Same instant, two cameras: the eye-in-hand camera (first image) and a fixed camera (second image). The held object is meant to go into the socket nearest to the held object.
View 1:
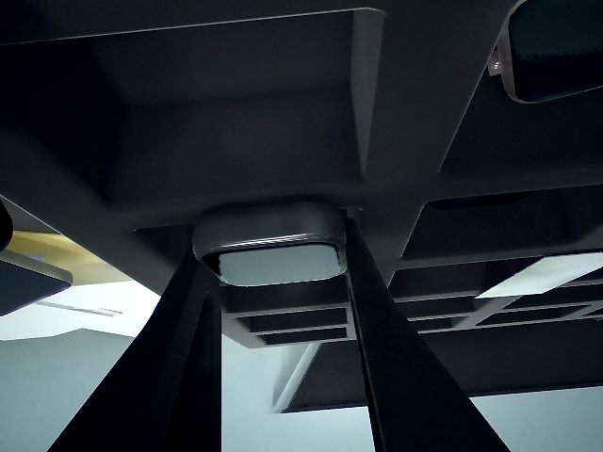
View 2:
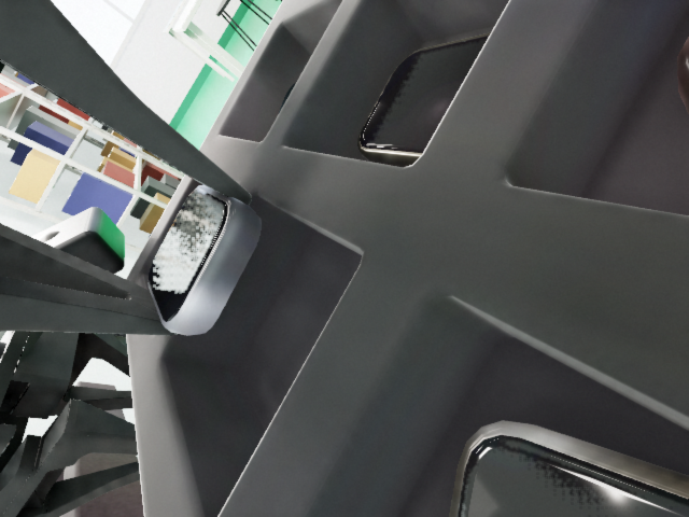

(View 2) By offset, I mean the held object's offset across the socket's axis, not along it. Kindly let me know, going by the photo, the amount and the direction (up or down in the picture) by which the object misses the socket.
Up, 13.5 mm
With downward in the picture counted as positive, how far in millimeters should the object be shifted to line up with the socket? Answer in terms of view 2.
+13.5 mm
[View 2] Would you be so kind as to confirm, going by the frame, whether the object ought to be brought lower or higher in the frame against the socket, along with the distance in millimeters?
Lower, 13.5 mm
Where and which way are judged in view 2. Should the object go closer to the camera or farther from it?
Closer
